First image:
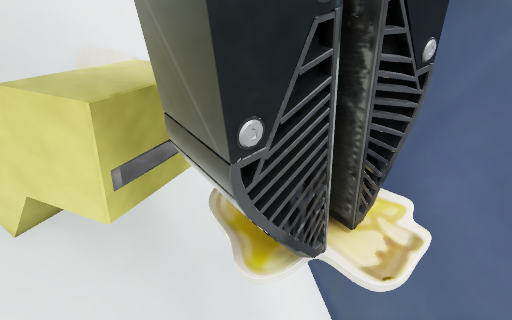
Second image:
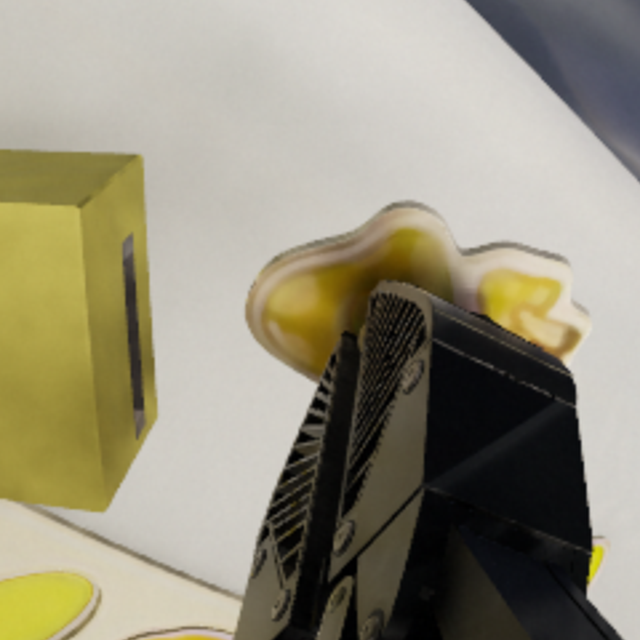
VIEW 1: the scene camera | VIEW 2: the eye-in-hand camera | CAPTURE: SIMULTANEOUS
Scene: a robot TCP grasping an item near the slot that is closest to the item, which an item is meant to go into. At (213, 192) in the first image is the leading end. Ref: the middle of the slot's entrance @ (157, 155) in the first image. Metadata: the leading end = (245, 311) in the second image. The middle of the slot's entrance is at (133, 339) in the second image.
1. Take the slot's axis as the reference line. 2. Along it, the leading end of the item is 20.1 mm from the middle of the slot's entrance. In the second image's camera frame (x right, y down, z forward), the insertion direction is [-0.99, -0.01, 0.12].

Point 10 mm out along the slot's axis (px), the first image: (182, 161)
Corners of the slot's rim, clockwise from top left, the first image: (119, 167), (185, 131), (186, 146), (122, 185)
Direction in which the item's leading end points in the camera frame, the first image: [-0.92, -0.16, 0.35]
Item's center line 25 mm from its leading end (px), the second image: (371, 316)
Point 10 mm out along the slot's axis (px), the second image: (184, 342)
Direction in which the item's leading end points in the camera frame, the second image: [-0.99, 0.00, 0.16]
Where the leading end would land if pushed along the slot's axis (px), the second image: (147, 305)
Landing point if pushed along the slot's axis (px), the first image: (165, 179)
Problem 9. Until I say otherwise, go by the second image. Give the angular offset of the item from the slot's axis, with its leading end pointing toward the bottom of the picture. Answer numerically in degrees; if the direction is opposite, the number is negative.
0
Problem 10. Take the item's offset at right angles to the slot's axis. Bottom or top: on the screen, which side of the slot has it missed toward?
top
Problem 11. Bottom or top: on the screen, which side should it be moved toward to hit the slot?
bottom
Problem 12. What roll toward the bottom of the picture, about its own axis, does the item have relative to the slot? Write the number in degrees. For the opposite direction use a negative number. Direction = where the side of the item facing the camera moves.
12
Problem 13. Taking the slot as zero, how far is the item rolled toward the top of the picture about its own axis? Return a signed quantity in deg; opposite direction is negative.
-12
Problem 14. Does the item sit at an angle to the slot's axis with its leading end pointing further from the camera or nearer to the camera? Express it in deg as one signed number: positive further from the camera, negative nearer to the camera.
2
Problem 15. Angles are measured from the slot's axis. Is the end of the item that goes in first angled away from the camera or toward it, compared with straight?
away
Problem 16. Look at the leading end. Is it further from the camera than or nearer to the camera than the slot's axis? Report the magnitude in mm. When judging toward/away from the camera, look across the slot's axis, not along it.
Further, 8.7 mm
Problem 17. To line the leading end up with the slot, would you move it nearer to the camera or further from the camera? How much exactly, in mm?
Nearer, 8.7 mm
